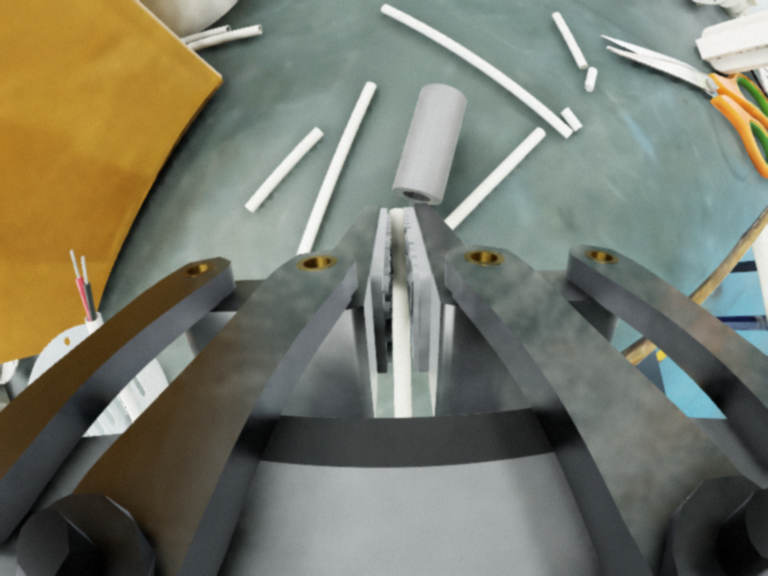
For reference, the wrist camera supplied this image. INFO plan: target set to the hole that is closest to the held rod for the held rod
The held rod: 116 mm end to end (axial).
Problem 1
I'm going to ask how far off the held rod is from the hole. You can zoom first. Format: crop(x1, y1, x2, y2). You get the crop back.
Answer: crop(330, 150, 480, 300)
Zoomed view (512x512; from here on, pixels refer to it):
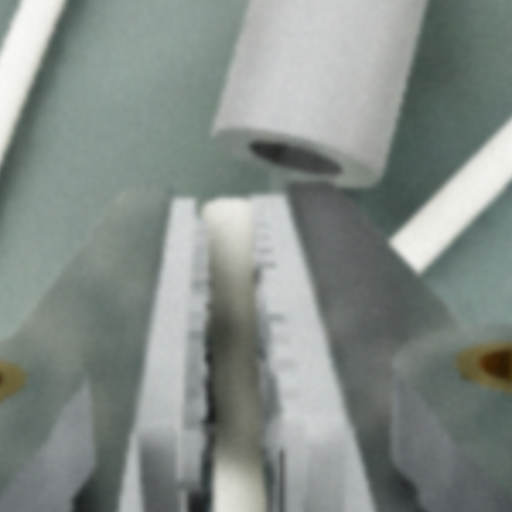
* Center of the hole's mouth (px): (295, 158)
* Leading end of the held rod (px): (229, 207)
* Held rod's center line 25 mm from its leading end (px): (238, 464)
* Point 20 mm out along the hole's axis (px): (242, 351)
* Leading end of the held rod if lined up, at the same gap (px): (277, 224)
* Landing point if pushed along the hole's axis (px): (248, 141)
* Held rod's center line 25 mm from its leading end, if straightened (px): (160, 456)
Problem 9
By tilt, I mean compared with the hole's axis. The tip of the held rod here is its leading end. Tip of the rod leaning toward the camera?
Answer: No
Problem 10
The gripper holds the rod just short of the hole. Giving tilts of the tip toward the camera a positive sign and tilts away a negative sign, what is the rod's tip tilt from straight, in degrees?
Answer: -10°
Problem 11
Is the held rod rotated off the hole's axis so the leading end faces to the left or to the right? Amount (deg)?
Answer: Left, 17°
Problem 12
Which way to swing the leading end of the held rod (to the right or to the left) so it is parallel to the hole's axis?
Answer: Right
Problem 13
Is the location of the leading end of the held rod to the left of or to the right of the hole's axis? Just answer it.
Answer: Left
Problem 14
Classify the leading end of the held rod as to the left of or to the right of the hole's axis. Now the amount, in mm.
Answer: Left, 5 mm
